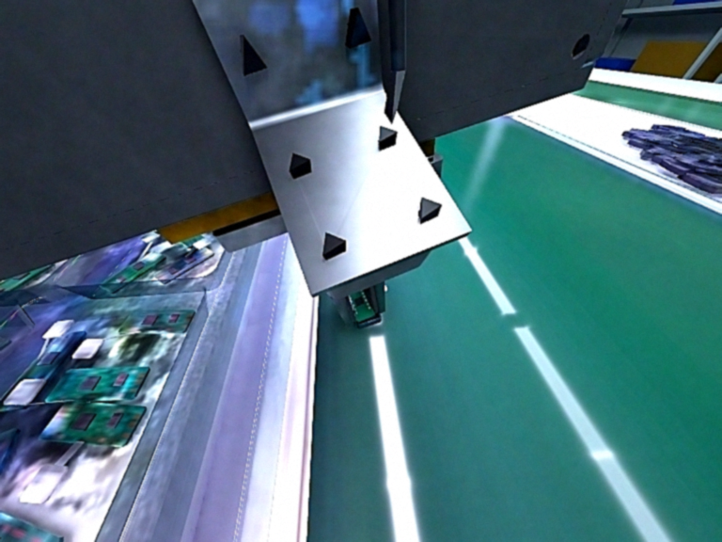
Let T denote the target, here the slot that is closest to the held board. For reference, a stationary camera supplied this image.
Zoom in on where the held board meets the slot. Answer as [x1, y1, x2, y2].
[310, 250, 410, 350]
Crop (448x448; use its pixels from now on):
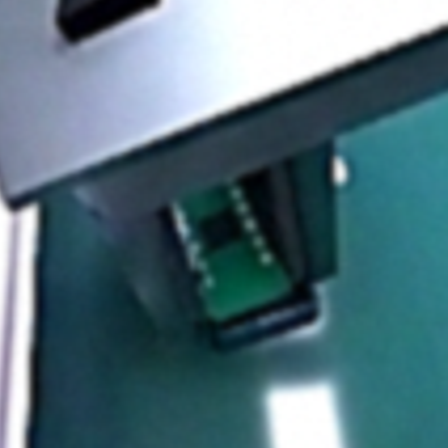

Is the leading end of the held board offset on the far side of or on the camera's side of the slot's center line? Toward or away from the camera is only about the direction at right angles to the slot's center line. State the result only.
camera's side

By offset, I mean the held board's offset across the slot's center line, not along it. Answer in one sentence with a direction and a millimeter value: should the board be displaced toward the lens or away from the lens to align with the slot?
It should be displaced 3.1 mm away from the lens.

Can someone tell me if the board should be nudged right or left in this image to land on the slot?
It should be nudged right.

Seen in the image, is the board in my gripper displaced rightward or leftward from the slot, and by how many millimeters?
Leftward, 1.6 mm

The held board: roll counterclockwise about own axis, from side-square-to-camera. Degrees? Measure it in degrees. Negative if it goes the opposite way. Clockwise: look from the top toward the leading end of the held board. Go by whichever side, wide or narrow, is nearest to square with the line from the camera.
7

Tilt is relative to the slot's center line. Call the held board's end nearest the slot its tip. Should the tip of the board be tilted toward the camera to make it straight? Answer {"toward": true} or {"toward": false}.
{"toward": true}

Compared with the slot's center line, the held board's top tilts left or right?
left

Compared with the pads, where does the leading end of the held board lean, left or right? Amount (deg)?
Hard to tell from this view: somewhere between 10 degrees left and 33 degrees right. A closer look or another angle would help.

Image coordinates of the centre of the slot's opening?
[225, 225]

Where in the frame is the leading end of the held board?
[213, 217]

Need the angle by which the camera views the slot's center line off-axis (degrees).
38

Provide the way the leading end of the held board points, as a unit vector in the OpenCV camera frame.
[0.13, 0.60, 0.79]

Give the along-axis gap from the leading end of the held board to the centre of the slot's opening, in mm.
5.8

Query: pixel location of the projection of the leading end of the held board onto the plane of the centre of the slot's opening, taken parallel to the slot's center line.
[212, 244]
